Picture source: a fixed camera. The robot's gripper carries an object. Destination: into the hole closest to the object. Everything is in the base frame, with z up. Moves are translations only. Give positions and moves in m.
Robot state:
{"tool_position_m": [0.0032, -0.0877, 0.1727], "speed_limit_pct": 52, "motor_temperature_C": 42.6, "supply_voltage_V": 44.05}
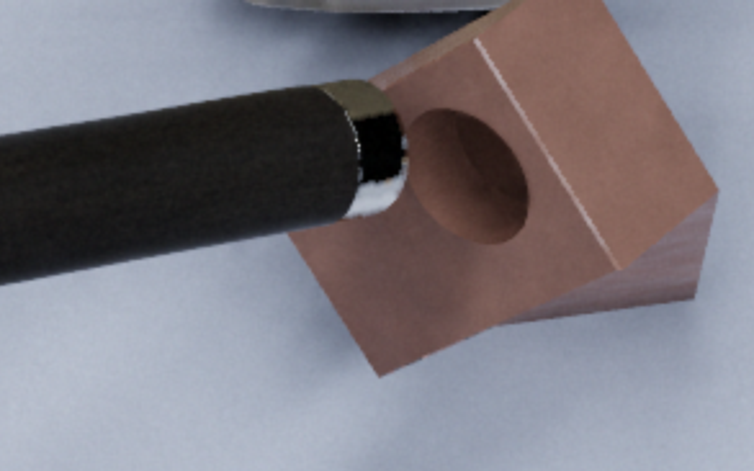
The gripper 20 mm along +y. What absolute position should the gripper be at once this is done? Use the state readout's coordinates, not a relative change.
[0.0032, -0.0677, 0.1727]
